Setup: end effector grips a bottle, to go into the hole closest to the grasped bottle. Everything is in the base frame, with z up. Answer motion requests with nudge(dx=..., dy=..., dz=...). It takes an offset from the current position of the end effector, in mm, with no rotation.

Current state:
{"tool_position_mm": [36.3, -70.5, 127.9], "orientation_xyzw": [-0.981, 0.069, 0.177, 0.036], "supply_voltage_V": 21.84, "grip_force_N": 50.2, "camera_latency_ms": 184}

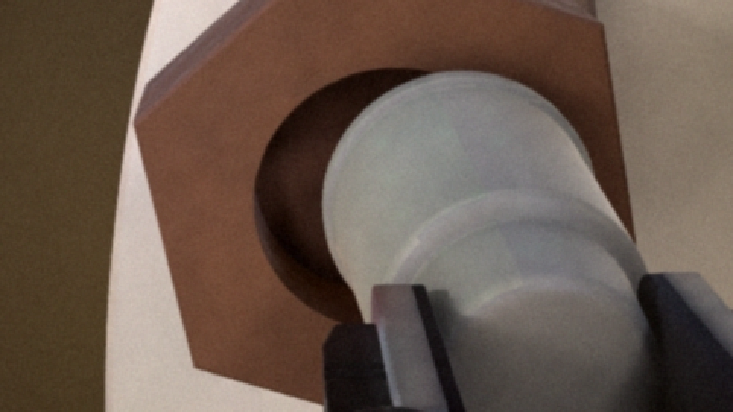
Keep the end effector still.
nudge(dx=0.0, dy=0.0, dz=0.0)
